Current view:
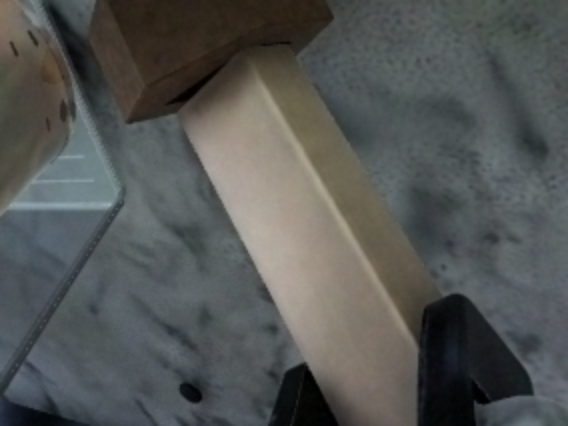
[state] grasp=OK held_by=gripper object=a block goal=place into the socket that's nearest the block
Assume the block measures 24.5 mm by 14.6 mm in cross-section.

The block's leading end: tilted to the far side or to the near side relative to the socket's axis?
Far side
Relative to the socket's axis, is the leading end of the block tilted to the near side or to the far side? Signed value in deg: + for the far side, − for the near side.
7
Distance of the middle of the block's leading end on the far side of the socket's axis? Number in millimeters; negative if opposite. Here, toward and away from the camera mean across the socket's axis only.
-4
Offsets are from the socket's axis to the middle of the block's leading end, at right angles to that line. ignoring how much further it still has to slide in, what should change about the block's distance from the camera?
make it farther
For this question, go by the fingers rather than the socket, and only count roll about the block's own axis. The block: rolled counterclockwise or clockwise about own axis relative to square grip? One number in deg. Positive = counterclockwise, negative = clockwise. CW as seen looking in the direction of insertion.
12
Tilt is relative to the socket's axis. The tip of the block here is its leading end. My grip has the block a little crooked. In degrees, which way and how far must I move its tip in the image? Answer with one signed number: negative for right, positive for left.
-4°
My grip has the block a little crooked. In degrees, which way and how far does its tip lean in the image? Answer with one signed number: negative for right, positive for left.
4°
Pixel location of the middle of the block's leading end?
(230, 78)
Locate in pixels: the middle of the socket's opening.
(228, 73)
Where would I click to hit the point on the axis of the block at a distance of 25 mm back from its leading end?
(289, 182)
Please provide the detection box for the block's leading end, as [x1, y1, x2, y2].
[174, 42, 288, 113]
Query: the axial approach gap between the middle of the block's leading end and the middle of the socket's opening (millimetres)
2 mm
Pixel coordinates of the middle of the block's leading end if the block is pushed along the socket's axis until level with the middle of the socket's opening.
(226, 70)
